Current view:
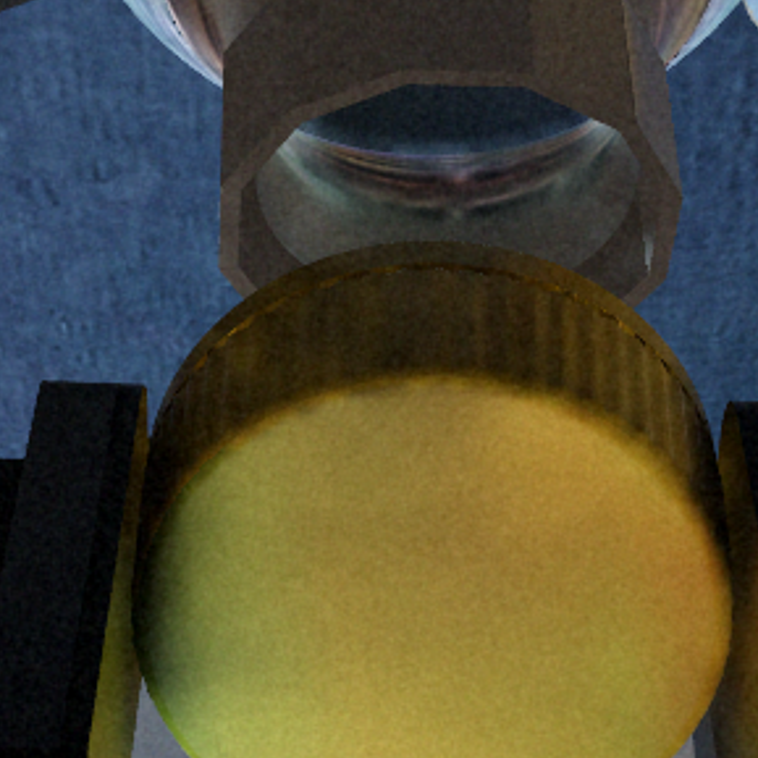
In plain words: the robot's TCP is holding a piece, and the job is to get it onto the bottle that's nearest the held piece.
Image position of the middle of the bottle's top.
(449, 234)
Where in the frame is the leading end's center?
(431, 486)
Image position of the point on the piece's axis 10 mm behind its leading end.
(432, 570)
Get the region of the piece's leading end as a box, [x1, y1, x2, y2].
[148, 237, 715, 711]
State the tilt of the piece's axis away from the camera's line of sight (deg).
33
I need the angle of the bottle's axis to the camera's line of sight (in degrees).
48
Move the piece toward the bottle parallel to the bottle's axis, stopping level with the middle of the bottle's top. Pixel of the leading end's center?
(422, 287)
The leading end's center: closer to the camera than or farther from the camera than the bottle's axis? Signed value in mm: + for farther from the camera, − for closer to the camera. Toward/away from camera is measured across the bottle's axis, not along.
+5.6
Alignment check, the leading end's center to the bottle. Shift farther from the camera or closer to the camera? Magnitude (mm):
5.6 mm closer
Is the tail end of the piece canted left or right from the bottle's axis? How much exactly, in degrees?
1° left
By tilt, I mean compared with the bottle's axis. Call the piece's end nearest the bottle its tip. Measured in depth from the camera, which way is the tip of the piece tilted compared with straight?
Away from the camera
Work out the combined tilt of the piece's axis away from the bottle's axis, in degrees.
20
